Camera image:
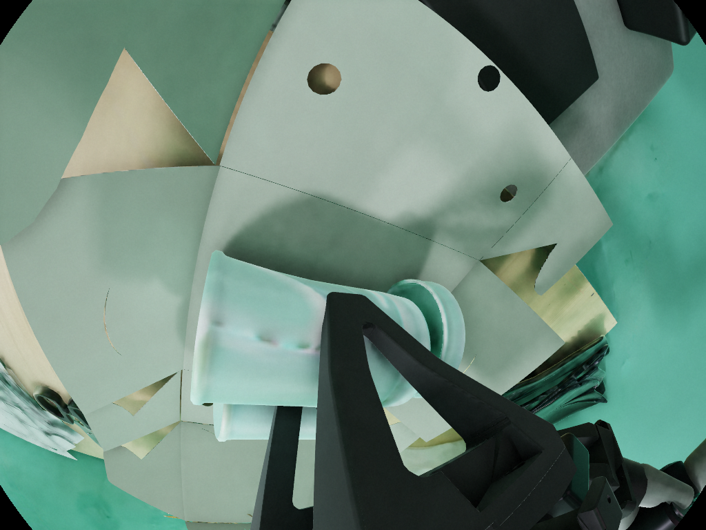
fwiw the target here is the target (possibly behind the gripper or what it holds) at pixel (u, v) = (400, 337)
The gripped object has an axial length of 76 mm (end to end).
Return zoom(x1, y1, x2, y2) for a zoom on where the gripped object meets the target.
zoom(160, 130, 520, 490)
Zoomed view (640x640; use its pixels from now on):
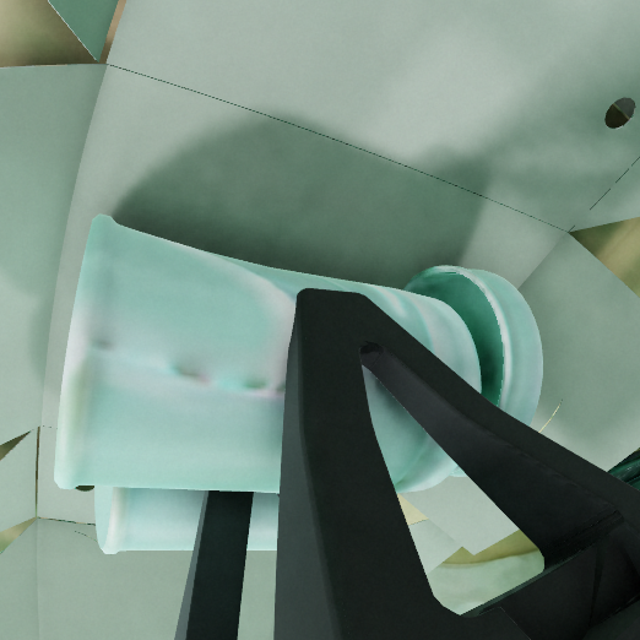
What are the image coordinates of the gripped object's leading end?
(410, 393)
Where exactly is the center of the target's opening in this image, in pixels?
(427, 369)
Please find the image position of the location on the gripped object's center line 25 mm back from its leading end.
(317, 385)
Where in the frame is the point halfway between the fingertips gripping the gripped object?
(282, 362)
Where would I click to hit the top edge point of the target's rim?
(435, 270)
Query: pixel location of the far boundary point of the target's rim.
(371, 366)
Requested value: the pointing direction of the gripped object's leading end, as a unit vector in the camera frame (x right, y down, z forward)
[0.86, 0.22, 0.46]
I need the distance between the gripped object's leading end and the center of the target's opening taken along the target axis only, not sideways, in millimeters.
2.6
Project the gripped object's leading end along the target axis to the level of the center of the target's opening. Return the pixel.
(419, 394)
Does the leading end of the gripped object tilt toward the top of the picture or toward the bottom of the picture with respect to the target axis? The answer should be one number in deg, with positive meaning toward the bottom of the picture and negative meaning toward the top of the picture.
0
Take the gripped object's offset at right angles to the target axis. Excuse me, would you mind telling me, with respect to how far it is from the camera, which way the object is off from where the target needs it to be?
Too far from the camera
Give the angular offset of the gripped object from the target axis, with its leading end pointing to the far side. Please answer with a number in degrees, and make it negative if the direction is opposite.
0
